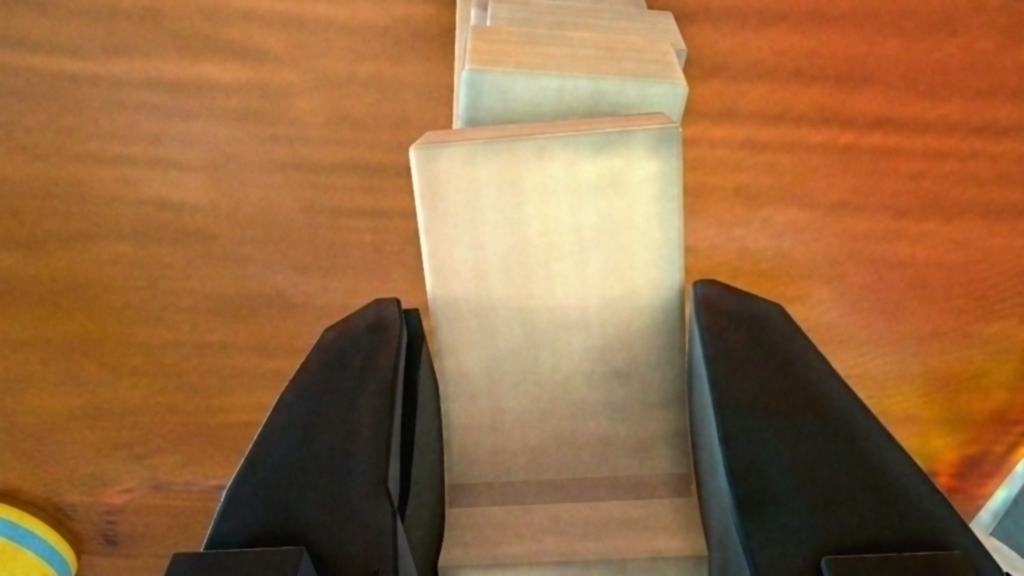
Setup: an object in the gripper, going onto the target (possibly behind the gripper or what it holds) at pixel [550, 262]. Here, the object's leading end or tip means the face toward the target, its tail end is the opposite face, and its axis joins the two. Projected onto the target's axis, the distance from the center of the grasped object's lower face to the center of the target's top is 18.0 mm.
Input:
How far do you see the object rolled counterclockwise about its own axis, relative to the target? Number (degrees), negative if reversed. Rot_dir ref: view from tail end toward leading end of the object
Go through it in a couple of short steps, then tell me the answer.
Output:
Across its leading end, its midline runs from (452, 351) to (670, 337)
Matched to the target, that would run from (451, 333) to (669, 355)
So it's rolled about 10° counterclockwise
So: 10
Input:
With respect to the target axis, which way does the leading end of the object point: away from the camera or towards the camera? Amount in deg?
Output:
22 deg away
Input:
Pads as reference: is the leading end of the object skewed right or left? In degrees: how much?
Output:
0 deg
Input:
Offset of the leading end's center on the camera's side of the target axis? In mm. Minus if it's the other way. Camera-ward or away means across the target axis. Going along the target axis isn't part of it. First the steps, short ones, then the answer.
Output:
Leading end at (560, 344), target at (550, 262)
Gap along the axis ≈ 18.0 mm
Pushed straight on, it lands at (555, 260)
Its miss has a component of 1.2 px towards the camera
Scale that way ≈ 5.07 px/mm
Offset = 1.2 / 5.07 = 0.2 mm
So: 0.2
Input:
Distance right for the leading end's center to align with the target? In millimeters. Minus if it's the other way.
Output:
-0.8
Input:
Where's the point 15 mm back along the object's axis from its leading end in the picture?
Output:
(561, 393)
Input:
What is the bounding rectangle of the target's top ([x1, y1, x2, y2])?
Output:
[446, 65, 695, 400]
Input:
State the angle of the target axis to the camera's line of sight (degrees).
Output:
39
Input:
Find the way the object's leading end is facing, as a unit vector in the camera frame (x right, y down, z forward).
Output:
[0.05, -0.32, 0.95]
